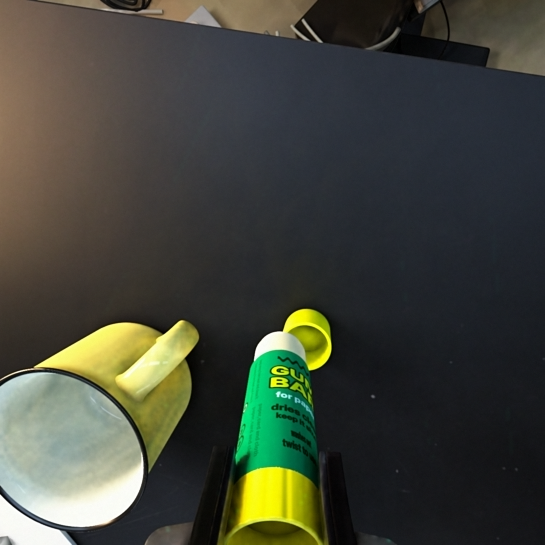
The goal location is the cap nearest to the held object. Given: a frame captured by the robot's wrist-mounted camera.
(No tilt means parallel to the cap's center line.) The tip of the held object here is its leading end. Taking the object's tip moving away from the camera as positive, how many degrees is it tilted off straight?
-5.5°
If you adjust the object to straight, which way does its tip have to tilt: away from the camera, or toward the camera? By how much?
Away from the camera, 5.5 degrees
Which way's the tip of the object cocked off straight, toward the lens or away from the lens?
Toward
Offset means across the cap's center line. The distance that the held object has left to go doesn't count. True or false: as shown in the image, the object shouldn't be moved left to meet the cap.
True
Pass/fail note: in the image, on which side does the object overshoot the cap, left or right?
Left
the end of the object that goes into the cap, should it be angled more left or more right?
right
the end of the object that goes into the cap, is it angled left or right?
left
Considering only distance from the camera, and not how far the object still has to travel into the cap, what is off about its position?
It is too close to the camera
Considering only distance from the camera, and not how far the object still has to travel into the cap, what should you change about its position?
Move it farther from the camera
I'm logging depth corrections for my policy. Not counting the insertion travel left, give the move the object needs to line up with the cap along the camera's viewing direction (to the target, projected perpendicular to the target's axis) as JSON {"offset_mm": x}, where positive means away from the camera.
{"offset_mm": 2}
